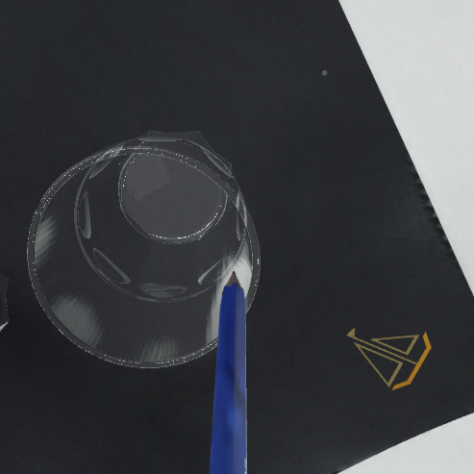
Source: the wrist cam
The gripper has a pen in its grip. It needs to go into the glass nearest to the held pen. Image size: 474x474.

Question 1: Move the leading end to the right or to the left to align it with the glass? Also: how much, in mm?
Left, 30.0 mm
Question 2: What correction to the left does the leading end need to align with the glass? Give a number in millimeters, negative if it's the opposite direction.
30.0
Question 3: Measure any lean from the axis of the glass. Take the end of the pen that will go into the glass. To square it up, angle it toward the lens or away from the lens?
Away from the lens
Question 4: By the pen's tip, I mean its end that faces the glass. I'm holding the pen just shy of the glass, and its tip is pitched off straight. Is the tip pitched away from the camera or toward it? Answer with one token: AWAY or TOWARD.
TOWARD
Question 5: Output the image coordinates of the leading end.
[233, 271]
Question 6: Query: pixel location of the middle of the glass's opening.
[142, 263]
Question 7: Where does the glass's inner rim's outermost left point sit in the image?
[34, 239]
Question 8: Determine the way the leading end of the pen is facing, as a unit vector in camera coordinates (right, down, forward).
[0.05, -0.39, 0.92]
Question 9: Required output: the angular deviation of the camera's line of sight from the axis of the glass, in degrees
21°
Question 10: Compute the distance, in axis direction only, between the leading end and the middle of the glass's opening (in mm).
1.4 mm
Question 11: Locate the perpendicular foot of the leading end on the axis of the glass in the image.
[141, 264]
